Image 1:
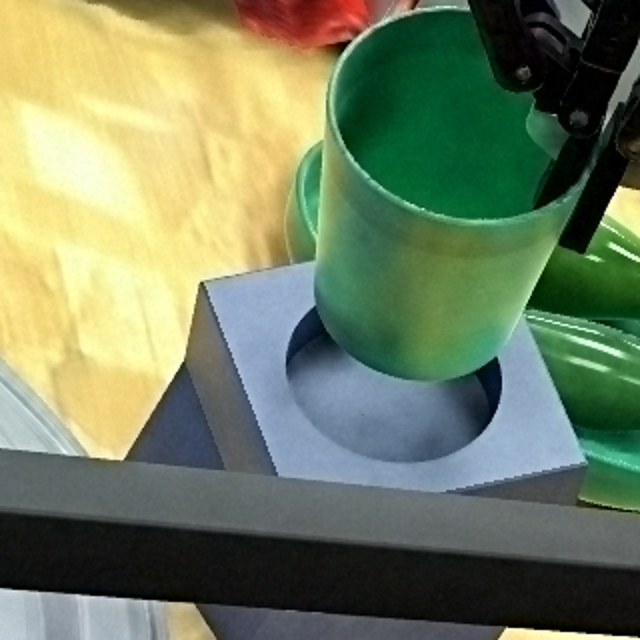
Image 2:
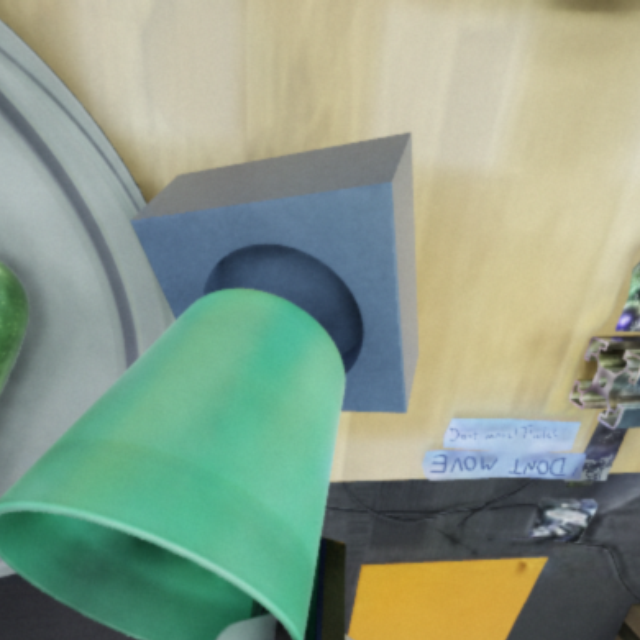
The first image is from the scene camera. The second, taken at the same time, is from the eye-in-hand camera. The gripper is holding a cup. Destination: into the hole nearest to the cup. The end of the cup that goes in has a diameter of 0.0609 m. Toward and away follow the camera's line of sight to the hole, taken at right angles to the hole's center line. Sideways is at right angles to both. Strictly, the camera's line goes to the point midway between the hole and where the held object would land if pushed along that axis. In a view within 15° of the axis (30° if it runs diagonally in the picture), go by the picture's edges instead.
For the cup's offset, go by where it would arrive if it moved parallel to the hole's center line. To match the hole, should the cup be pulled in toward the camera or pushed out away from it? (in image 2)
Pushed out

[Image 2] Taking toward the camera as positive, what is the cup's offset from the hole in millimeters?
5.0 mm

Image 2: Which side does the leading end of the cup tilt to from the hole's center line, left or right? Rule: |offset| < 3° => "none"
none

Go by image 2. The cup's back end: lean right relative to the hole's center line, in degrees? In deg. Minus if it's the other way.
0
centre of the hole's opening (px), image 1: (394, 372)
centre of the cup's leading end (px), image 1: (414, 300)
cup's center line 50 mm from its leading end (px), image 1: (443, 191)
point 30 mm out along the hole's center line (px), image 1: (410, 310)
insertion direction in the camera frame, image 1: [-0.14, 0.60, 0.79]
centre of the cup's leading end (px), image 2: (260, 366)
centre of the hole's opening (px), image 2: (280, 327)
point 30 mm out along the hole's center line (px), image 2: (254, 379)
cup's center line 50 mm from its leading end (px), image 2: (201, 485)
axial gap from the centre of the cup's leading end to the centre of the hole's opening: 28.1 mm
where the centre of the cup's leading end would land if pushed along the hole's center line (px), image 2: (285, 317)
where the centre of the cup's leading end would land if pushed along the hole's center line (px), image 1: (399, 358)

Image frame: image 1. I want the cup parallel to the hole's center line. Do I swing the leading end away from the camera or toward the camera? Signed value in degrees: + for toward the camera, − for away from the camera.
0
